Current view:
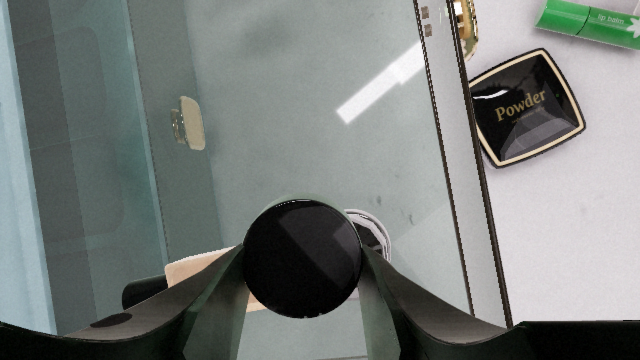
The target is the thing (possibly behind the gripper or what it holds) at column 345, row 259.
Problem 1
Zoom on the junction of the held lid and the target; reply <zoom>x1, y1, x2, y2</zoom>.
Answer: <zoom>170, 70, 450, 350</zoom>
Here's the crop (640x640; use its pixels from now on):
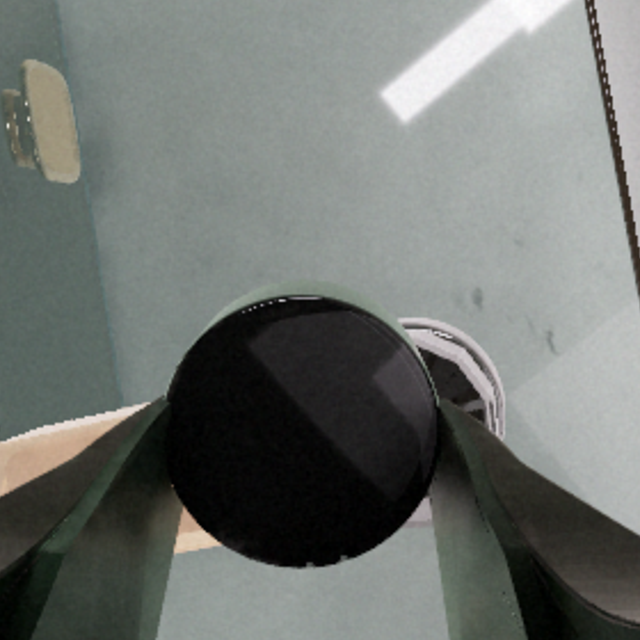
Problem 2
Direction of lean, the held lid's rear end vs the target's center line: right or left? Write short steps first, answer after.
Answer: Leading end at (305, 403)
10 mm back along its center line: (303, 420)
If it were straight, that would be at (291, 414)
The difference has a component of 11.1 px right
At about 5.74 px/mm, that's 11.1 / 5.74 = 1.9 mm
Its rear end leans asin(1.9 / 10) = 11° that way, so its leading end points left
So: Right
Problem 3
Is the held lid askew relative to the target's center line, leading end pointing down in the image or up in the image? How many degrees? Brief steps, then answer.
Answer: Leading end at (305, 403)
10 mm back along its center line: (303, 420)
If it were straight, that would be at (291, 414)
The difference has a component of 5.4 px down in the image
At about 5.89 px/mm, that's 5.4 / 5.89 = 0.9 mm
Its rear end leans asin(0.9 / 10) = 5° that way, so its leading end points up in the image
So: 5° up
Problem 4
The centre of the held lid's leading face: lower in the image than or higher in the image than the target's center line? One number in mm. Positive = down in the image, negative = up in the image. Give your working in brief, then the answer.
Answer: Leading end at (305, 403), target at (400, 433)
Gap along the axis ≈ 20.6 mm
Pushed straight on, it lands at (328, 385)
Its miss has a component of 45.4 px up in the image
Scale that way ≈ 4.89 px/mm
Offset = 45.4 / 4.89 = 9.3 mm
So: -9.3
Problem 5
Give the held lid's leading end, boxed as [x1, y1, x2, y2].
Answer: [180, 280, 429, 524]
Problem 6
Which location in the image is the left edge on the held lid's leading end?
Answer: (180, 406)
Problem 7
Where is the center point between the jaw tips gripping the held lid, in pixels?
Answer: (303, 384)
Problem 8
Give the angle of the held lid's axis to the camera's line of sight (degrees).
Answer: 16
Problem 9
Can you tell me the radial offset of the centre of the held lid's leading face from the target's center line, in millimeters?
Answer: 17.5
